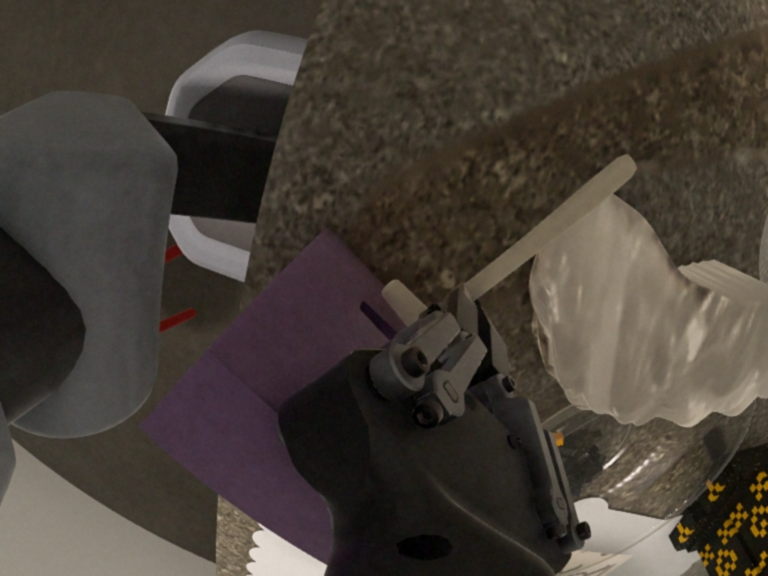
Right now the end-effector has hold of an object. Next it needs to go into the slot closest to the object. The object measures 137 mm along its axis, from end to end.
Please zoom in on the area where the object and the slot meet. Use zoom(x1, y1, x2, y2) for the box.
zoom(270, 60, 730, 520)
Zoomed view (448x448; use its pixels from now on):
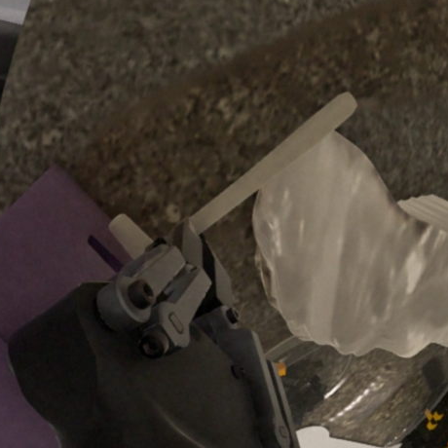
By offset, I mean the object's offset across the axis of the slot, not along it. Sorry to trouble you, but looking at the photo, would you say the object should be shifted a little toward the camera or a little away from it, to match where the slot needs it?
toward
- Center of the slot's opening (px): [127, 276]
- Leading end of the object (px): [141, 266]
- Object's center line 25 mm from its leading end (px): [180, 237]
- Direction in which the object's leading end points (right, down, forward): [-0.74, 0.60, 0.29]
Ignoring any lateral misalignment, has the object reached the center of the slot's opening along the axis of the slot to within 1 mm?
No
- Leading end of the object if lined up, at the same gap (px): [135, 270]
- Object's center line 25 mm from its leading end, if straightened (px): [179, 237]
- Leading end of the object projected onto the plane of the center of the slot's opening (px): [133, 272]
